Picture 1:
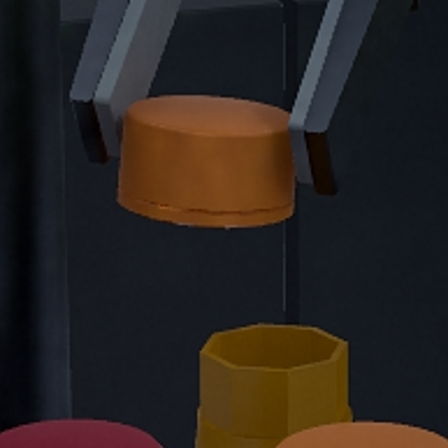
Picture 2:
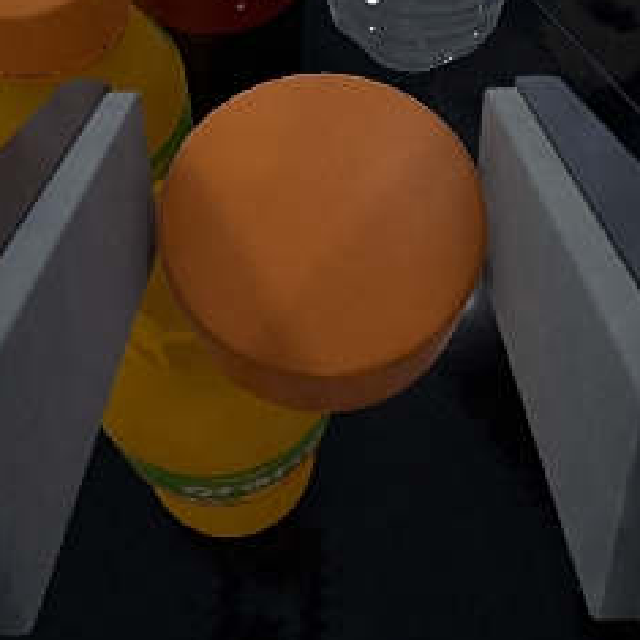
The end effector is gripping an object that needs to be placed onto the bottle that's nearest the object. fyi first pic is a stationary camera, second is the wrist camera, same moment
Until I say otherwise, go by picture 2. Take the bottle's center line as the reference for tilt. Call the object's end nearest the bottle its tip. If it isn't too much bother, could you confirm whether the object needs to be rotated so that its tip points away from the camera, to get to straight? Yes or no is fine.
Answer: No
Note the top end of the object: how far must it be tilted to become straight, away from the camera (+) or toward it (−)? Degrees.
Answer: 4°
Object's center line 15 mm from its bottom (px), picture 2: (323, 224)
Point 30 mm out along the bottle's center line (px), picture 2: (177, 146)
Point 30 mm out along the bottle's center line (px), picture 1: (273, 188)
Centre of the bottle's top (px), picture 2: (197, 256)
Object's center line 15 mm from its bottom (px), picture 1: (211, 127)
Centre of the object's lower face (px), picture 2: (323, 271)
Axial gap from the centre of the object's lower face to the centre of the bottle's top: 21.9 mm
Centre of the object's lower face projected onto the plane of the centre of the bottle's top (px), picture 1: (206, 320)
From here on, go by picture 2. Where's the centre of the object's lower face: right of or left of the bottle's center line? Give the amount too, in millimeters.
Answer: Right, 15.8 mm
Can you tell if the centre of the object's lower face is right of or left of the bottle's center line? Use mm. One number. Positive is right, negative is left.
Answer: +15.8
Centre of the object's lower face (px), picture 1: (205, 207)
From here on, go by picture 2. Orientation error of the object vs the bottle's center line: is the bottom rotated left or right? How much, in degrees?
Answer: Right, 4°
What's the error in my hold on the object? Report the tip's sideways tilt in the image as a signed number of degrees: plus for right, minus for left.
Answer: 4°
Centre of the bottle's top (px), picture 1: (274, 347)
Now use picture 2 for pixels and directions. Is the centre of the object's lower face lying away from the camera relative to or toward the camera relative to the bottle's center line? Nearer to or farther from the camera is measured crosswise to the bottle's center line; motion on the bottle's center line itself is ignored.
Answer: Toward
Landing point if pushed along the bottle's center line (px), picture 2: (313, 333)
